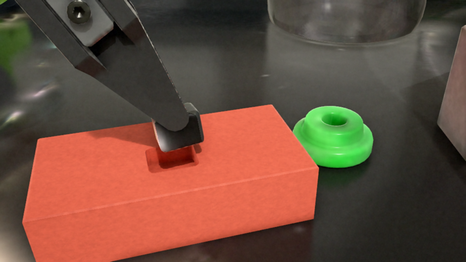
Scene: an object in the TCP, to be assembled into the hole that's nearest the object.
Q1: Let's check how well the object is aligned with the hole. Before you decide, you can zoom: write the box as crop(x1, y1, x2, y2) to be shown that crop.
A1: crop(90, 70, 240, 220)
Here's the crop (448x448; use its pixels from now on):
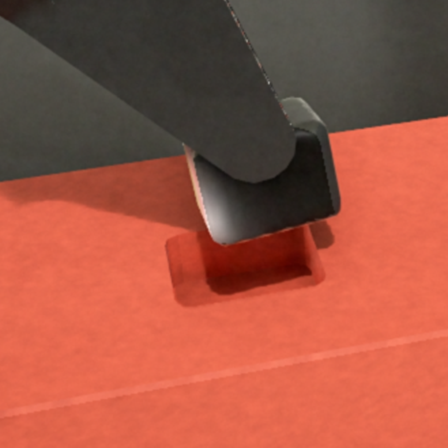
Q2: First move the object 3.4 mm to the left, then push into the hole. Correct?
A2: Not yet. Swing the object's upper end 6 degrees to the right and 11 degrees nearer to the camera, pivoting on its leading end. Turn it 3 degrees clockwise, as seen from its upper end. Then make that move, and guide it straight in.
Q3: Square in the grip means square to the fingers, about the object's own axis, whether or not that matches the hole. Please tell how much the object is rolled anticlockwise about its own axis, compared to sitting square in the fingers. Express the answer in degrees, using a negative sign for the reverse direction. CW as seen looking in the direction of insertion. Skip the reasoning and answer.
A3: 5
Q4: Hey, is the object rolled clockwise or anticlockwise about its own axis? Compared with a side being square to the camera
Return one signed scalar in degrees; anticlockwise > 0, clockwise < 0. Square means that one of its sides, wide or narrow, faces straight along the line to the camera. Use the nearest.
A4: 7
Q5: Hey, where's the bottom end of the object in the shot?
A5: [271, 216]
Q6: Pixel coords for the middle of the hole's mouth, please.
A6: [243, 259]
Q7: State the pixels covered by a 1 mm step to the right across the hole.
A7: 9.3
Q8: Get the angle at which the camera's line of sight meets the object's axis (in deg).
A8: 68
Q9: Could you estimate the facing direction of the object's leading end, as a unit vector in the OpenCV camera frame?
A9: [0.16, 0.92, 0.37]
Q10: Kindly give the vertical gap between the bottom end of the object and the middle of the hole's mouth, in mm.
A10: 5.3
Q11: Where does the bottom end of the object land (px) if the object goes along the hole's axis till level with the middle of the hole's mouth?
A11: [275, 257]
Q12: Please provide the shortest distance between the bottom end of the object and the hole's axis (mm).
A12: 3.4
